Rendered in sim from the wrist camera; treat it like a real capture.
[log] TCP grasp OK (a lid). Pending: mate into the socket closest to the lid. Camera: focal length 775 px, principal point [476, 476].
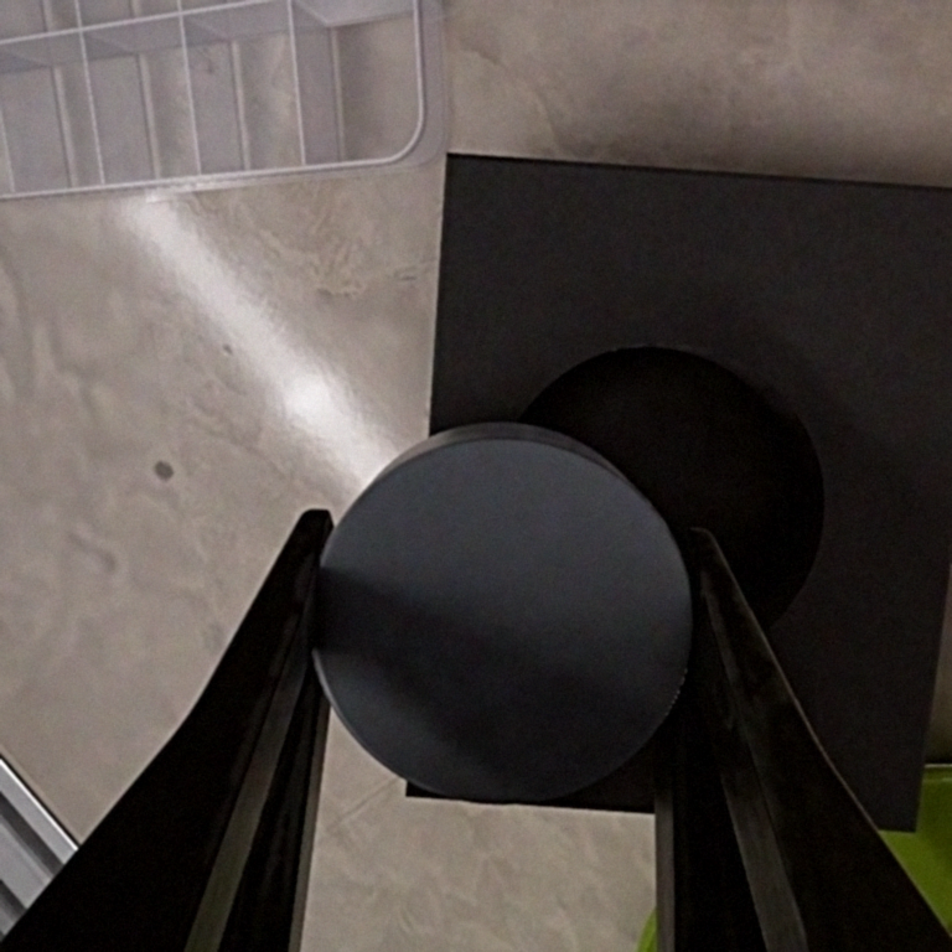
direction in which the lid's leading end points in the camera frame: [0.02, -0.16, 0.99]
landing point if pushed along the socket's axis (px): [497, 566]
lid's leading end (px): [499, 587]
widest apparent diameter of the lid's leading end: 330 px
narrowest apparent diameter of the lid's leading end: 317 px
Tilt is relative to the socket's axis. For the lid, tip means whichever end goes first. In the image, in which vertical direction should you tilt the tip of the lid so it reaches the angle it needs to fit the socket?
Down
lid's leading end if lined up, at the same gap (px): [679, 525]
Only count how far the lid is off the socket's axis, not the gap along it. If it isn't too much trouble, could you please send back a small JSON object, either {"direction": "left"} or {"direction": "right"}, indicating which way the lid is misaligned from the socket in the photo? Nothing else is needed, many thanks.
{"direction": "left"}
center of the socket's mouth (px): [657, 511]
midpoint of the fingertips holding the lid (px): [503, 541]
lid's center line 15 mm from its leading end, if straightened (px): [501, 615]
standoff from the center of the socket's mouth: 14.5 mm
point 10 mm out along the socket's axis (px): [672, 520]
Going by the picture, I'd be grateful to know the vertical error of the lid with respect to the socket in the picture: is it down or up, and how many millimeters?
Down, 9.4 mm
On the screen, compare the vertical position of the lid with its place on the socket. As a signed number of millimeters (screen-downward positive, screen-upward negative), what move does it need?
-9.4 mm
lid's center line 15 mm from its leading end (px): [500, 621]
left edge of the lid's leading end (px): [334, 586]
